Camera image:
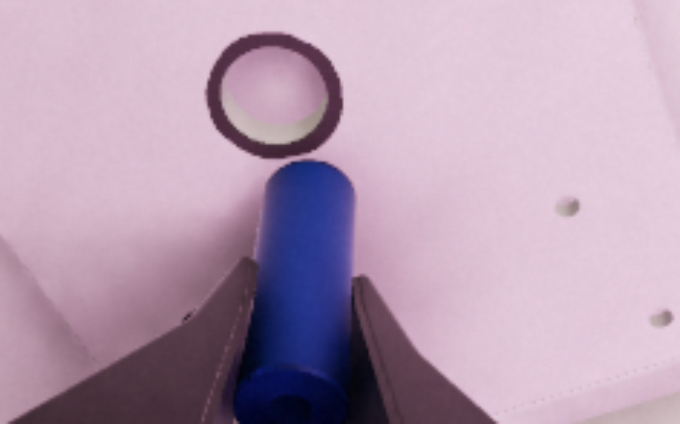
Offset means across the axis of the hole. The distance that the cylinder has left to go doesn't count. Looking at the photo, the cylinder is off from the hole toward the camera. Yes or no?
No

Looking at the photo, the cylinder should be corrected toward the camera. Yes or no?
Yes

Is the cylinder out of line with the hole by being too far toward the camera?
No

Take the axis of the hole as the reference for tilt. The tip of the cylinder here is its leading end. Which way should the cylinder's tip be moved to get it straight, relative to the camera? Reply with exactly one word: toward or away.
away

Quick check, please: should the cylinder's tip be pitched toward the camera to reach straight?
No

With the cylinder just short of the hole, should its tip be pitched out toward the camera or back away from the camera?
Back away from the camera

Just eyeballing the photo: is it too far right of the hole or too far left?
It's too far right.

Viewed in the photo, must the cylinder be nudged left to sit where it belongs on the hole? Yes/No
Yes
